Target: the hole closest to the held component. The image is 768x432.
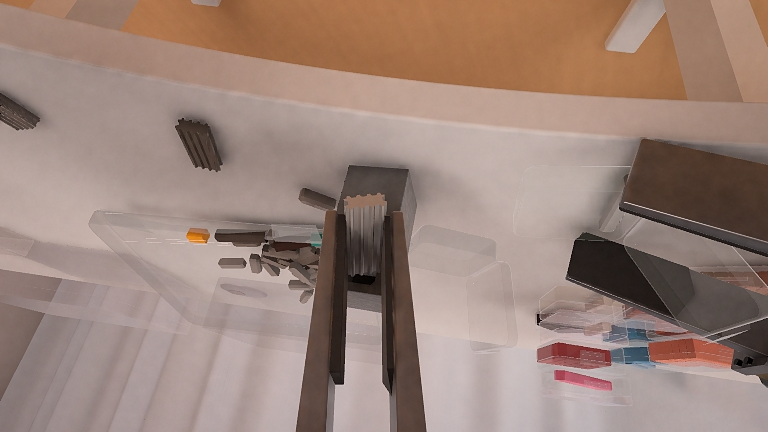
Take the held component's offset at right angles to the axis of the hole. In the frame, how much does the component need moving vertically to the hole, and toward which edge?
3 mm, toward the top edge
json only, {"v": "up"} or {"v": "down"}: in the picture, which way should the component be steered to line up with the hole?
{"v": "up"}
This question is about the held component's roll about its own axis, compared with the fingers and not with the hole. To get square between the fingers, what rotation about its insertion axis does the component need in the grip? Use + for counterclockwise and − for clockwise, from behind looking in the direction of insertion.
-11°
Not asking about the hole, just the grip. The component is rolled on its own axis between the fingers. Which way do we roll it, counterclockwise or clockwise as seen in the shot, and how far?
Clockwise, 11°
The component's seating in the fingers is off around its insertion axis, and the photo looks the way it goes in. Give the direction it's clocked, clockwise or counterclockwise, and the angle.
counterclockwise, 11°
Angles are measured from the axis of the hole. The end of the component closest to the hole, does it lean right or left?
It leans left.
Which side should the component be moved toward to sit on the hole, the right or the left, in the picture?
left
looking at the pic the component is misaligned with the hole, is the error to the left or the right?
to the right
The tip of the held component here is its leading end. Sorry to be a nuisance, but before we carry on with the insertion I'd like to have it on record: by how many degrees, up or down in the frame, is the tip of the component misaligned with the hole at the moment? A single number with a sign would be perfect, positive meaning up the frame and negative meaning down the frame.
-20°
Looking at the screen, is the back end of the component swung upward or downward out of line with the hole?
upward
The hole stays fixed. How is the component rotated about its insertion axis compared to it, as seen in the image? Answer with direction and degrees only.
counterclockwise 25 degrees
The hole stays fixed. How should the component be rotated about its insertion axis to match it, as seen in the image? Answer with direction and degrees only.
clockwise 25 degrees
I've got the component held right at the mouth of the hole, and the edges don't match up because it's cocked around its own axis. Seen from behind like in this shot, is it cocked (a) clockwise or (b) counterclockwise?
b
